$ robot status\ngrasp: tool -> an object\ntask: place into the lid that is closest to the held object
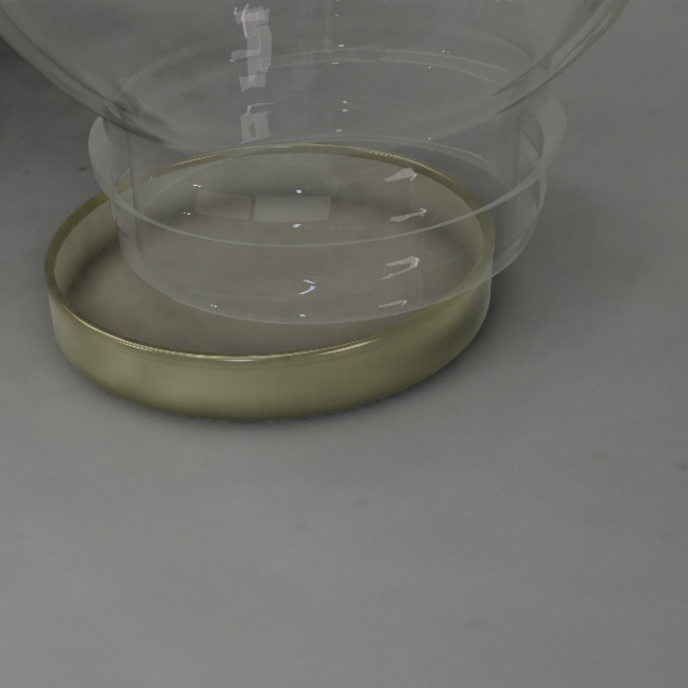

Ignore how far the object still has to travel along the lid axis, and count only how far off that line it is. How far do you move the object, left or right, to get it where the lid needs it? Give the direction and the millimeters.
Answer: 8.6 mm left
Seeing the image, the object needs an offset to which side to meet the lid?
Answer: The left
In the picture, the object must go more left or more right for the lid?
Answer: More left
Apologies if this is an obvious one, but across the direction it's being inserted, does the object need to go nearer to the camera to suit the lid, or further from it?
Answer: further
